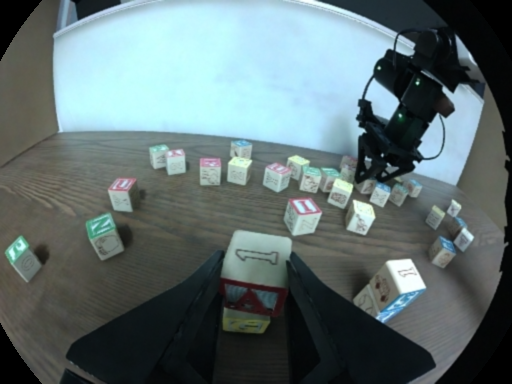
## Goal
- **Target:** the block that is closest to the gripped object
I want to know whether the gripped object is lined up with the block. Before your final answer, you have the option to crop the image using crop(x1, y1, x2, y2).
crop(180, 230, 300, 350)
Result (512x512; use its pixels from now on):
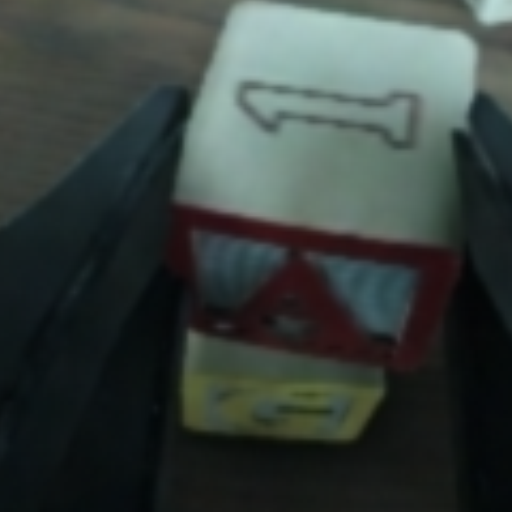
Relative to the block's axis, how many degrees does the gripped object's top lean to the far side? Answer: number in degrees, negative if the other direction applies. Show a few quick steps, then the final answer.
If it were straight, the gripped object would be seen about 30° from end-on
It's seen about 30° from end-on
Its top leans 30 - 30 = 0°
=> 0
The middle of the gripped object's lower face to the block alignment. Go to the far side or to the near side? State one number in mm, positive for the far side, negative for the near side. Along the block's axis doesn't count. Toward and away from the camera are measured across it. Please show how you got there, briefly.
Bottom at (318, 254), block at (289, 295)
Gap along the axis ≈ 23.7 mm
Pushed straight on, it lands at (298, 325)
Its miss has a component of 27.4 px to the near side
Scale that way ≈ 5.61 px/mm
Offset = 27.4 / 5.61 = 4.9 mm
=> 4.9
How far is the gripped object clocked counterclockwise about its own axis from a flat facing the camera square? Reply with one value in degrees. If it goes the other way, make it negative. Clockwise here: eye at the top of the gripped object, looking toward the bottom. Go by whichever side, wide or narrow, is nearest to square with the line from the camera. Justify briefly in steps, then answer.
Across its bottom, its midline runs from (210, 233) to (428, 270)
Square to the camera, that would run from (208, 240) to (429, 263)
So it's rolled about 5° clockwise
=> -5
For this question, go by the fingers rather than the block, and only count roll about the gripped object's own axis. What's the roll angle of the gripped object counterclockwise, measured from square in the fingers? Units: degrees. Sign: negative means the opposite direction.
-9
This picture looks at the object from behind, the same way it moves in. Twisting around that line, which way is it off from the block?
Clockwise.
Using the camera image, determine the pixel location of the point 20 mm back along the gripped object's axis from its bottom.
(328, 166)
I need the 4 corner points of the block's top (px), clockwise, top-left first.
(205, 205), (379, 220), (384, 389), (185, 374)
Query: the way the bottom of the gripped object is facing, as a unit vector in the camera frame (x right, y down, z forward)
[-0.06, 0.85, 0.52]
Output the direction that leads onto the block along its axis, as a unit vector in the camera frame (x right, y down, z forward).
[-0.13, 0.83, 0.54]
